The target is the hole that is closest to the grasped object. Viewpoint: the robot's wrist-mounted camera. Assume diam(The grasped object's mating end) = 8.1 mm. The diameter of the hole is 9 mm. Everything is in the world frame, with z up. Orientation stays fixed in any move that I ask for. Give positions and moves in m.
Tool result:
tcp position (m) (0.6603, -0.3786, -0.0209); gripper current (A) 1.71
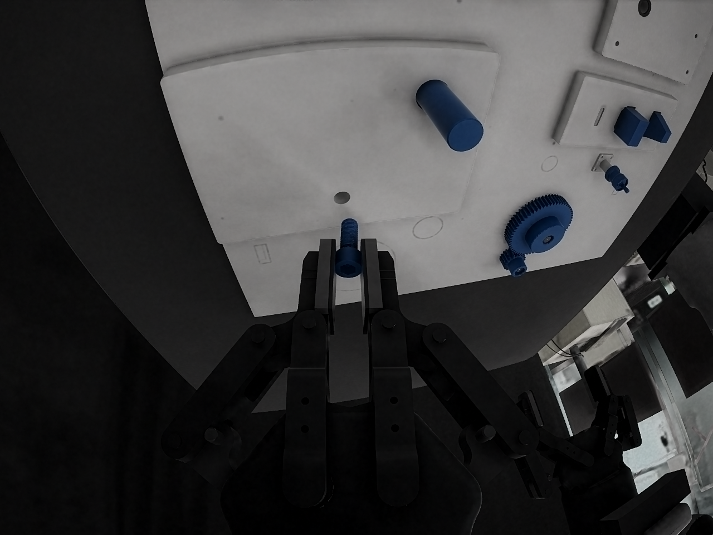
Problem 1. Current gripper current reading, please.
1.71 A
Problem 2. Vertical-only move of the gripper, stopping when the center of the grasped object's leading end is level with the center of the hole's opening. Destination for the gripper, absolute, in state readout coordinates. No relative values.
(0.6603, -0.3786, -0.0453)
